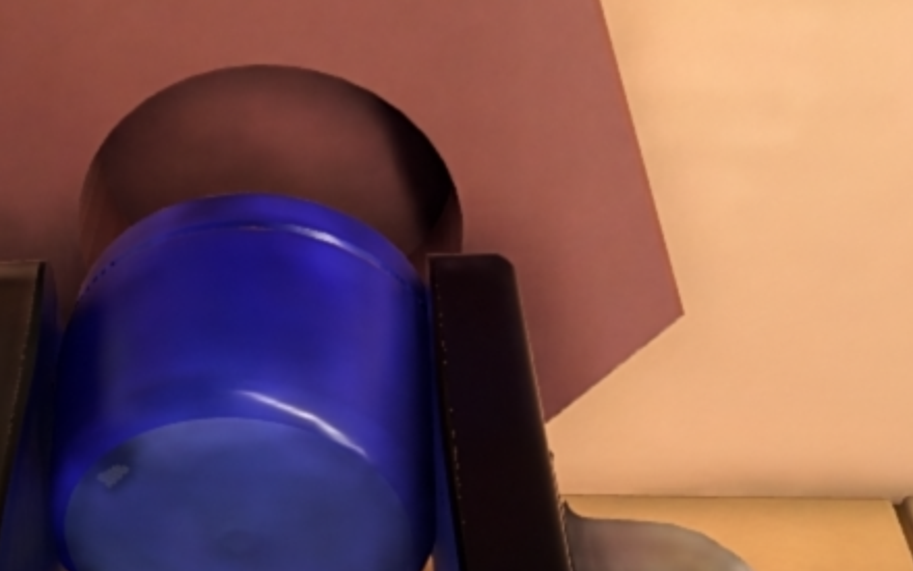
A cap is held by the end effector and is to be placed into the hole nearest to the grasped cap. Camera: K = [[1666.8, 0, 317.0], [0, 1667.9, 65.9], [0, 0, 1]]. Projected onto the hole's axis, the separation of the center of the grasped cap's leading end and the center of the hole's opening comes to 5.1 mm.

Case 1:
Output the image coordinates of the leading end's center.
x=257, y=329
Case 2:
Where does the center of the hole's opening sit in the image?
x=270, y=235
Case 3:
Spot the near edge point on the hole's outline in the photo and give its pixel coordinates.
x=288, y=65
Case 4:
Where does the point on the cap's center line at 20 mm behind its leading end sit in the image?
x=239, y=522
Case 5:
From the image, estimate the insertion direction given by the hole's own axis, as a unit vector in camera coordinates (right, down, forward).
[0.04, -0.46, 0.89]
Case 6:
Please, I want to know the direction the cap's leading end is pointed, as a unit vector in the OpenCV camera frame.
[0.03, -0.56, 0.83]
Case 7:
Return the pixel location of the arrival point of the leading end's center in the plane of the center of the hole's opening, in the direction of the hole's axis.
x=261, y=293
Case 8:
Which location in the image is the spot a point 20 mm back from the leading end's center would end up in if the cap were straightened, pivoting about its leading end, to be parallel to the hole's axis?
x=238, y=499
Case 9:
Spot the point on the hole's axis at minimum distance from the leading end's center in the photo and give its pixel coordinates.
x=266, y=270
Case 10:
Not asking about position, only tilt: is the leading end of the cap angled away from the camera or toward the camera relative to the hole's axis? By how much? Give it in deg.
toward, 6°
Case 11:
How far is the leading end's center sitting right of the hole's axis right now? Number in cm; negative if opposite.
0.0
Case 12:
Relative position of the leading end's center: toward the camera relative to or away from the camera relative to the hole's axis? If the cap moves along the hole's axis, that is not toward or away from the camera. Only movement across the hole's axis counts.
away
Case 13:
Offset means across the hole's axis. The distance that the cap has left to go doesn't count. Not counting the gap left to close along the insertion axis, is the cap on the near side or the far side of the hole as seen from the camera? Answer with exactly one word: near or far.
far
